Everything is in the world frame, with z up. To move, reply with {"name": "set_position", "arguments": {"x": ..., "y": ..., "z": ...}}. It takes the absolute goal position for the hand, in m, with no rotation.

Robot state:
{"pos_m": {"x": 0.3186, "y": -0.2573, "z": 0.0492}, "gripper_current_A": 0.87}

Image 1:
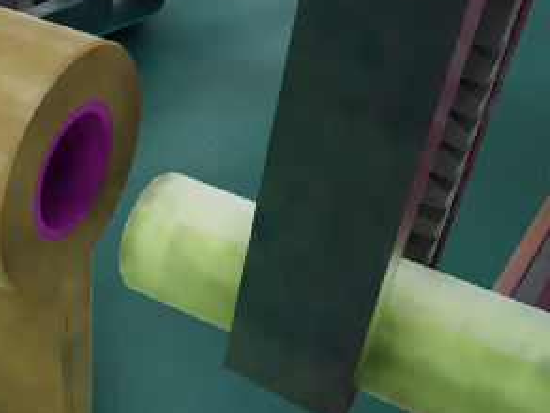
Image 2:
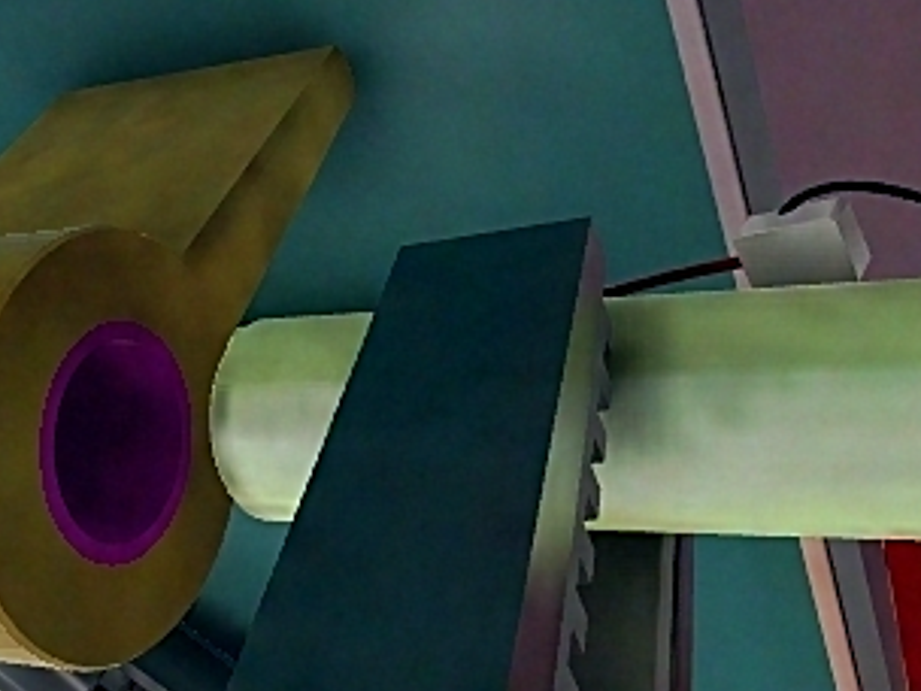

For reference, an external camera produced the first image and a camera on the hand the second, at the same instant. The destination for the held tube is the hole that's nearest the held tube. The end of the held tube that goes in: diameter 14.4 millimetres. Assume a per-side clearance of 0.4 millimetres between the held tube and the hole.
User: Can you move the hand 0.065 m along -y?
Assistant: {"name": "set_position", "arguments": {"x": 0.3186, "y": -0.3223, "z": 0.0492}}

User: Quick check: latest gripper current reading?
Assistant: 0.87 A
